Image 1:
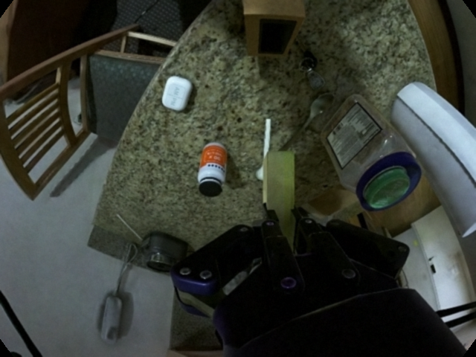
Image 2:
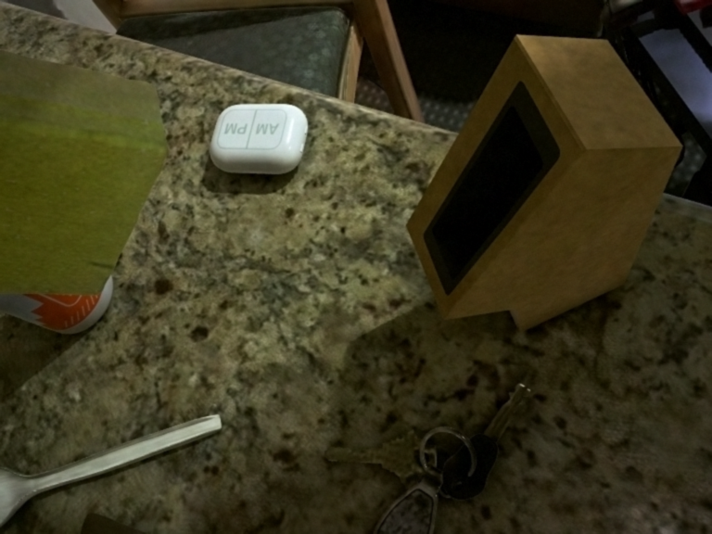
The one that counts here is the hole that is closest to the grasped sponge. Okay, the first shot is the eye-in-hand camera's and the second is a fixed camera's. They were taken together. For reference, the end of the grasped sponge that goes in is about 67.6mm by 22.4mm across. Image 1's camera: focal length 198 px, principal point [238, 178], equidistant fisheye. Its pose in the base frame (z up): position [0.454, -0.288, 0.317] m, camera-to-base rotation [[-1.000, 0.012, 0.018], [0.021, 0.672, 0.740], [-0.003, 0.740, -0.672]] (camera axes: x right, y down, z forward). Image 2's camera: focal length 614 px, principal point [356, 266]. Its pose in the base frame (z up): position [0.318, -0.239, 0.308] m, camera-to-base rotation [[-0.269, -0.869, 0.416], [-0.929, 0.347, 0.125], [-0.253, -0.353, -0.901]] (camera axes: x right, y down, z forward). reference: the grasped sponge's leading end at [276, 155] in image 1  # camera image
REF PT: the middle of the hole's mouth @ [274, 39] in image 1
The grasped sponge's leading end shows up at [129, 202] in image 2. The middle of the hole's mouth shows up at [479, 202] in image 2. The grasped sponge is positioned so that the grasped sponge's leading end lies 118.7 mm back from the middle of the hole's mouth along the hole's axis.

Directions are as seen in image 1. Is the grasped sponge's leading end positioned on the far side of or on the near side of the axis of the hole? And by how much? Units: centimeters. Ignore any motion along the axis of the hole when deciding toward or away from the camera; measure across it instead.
near side, 0.96 cm

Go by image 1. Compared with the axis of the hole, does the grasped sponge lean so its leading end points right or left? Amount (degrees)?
left, 3 degrees

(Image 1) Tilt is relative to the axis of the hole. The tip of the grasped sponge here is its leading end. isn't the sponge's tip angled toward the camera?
no
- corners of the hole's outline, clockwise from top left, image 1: [263, 23], [293, 24], [282, 52], [260, 51]
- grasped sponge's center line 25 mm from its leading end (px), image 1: [276, 182]
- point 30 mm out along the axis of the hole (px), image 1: [275, 66]
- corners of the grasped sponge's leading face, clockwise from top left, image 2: [159, 85], [174, 151], [104, 297], [96, 238]
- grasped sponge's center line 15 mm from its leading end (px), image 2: [70, 196]
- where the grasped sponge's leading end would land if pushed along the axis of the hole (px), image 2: [489, 181]
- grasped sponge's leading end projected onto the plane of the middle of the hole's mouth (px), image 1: [273, 35]
